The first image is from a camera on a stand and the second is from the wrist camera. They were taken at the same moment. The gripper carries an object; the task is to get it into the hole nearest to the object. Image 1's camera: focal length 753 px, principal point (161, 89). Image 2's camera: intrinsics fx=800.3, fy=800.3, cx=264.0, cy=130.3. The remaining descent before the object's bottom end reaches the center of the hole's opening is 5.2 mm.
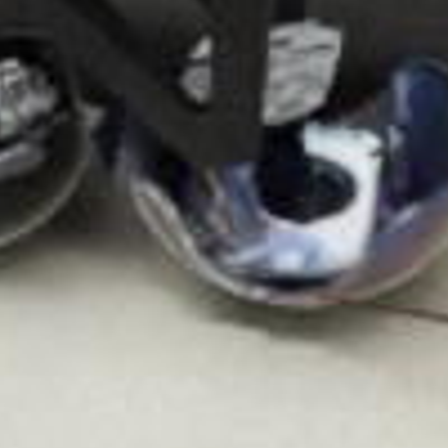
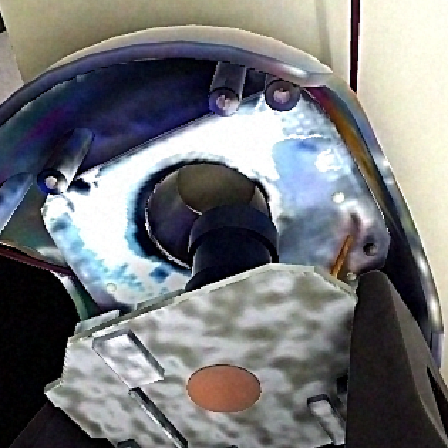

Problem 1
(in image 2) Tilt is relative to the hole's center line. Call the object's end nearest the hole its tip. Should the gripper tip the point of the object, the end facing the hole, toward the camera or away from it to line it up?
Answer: Away from it
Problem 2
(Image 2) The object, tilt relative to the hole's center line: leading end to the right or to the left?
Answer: Left
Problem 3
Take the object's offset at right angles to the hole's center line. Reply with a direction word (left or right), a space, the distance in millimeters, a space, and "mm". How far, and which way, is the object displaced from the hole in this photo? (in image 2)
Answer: right 5 mm
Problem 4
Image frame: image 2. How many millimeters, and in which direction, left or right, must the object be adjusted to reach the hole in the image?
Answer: 5 mm, left
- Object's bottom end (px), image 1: (287, 186)
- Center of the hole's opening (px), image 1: (301, 191)
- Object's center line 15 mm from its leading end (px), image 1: (272, 135)
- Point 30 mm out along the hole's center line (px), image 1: (293, 92)
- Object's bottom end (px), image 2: (234, 236)
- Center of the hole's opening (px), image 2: (208, 220)
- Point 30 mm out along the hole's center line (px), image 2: (187, 322)
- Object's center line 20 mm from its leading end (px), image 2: (228, 320)
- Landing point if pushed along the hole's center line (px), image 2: (236, 221)
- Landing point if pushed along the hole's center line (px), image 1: (288, 202)
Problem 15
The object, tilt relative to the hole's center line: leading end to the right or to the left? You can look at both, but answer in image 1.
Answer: Right
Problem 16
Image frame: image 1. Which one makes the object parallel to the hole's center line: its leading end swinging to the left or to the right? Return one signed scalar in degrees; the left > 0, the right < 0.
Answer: 8.6
